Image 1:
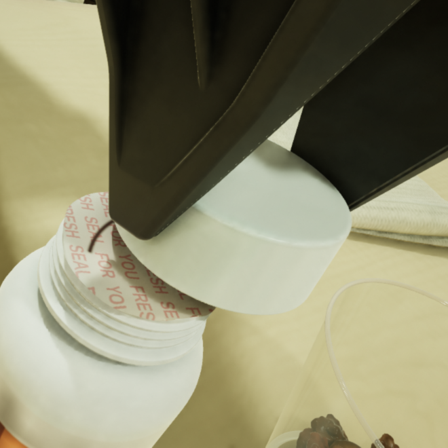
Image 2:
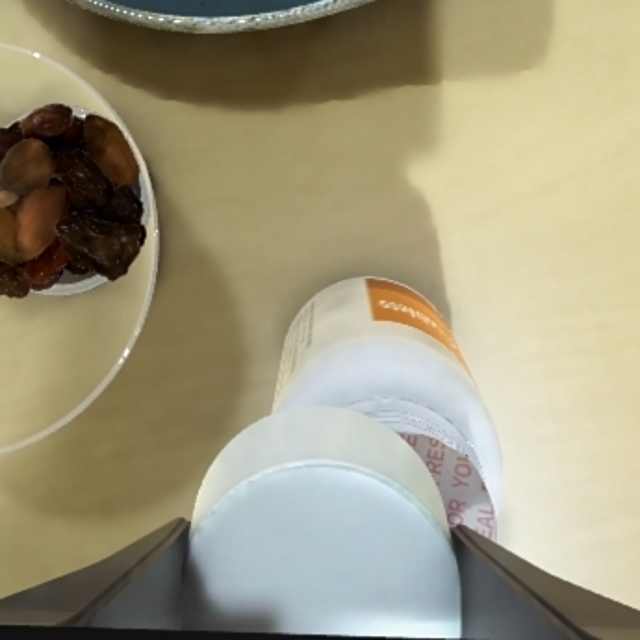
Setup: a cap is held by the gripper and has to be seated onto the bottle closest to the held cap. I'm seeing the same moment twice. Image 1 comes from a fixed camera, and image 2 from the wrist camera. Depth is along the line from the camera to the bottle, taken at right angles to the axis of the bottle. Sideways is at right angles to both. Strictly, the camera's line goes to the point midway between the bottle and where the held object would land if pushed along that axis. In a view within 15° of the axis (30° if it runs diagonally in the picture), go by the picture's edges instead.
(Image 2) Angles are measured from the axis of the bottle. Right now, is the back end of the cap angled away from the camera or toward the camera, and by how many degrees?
Away from the camera, 5 degrees
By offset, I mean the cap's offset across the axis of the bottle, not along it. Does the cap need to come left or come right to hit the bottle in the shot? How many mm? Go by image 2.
Right, 12.7 mm
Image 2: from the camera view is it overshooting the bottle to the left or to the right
to the left
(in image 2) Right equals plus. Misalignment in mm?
-12.7 mm
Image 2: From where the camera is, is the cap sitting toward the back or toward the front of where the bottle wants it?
front
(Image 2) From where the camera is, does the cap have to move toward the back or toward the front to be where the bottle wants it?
back
